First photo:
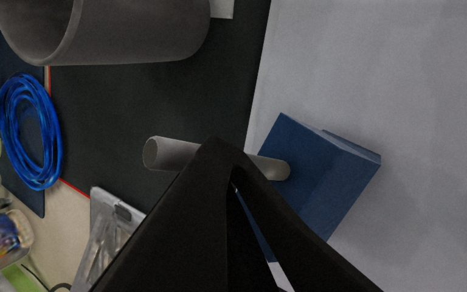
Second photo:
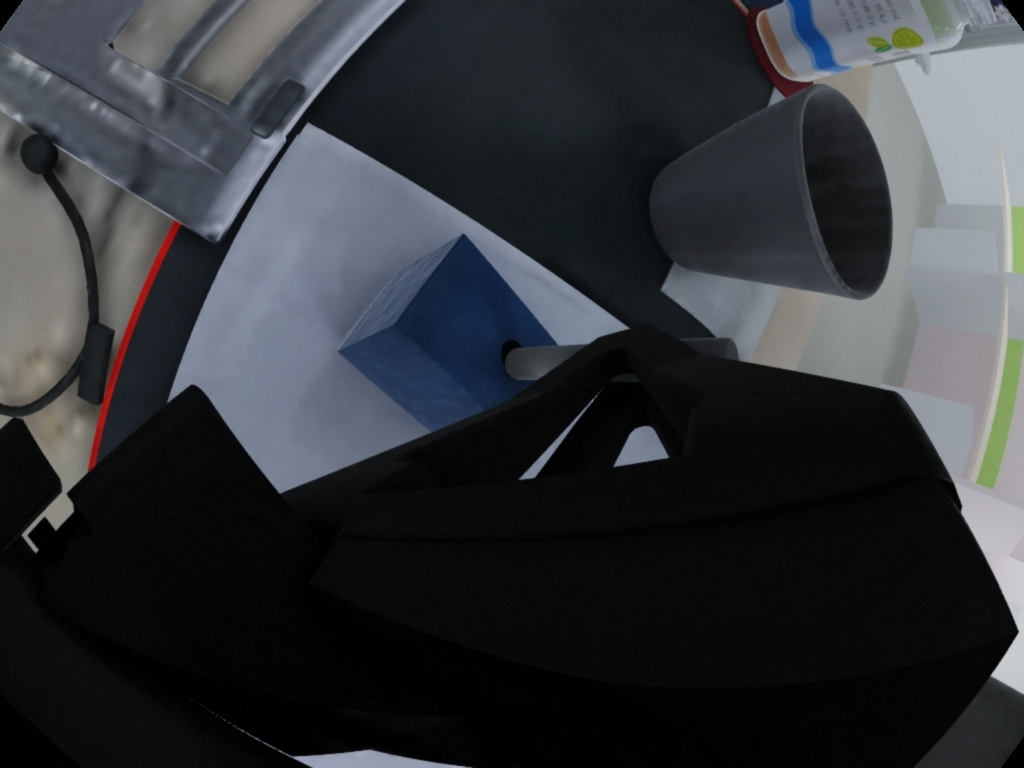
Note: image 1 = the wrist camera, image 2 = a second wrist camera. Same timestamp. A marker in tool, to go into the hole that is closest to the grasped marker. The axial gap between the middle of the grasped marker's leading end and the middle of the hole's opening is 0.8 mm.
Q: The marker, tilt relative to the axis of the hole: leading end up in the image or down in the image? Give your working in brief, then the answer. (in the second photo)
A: Leading end at (515, 363)
10 mm back along its center line: (539, 363)
If it were straight, that would be at (541, 358)
The difference has a component of 4.2 px down in the image
At about 3.6 px/mm, that's 4.2 / 3.6 = 1.2 mm
Its rear end leans asin(1.2 / 10) = 7° that way, so its leading end points up in the image
So: up
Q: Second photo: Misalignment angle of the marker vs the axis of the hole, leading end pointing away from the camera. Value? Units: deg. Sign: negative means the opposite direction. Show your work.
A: If it were straight, the marker would be seen about 47° from end-on
It's seen about 41° from end-on
Its rear end leans 47 - 41 = 6° toward the camera, so its leading end points away from the camera
So: 6
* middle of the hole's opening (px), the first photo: (279, 171)
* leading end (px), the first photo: (282, 170)
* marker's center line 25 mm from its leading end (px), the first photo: (246, 165)
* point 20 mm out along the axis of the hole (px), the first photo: (247, 163)
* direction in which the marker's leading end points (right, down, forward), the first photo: [0.67, 0.14, 0.73]
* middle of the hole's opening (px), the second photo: (513, 356)
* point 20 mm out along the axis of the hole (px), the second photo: (567, 344)
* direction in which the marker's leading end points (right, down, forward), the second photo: [-0.65, -0.02, 0.76]
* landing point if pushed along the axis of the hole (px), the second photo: (513, 364)
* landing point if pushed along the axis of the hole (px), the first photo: (283, 170)
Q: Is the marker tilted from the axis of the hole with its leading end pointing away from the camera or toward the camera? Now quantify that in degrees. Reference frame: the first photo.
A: 9° away
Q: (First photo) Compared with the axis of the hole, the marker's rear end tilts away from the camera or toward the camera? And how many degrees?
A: 9° toward
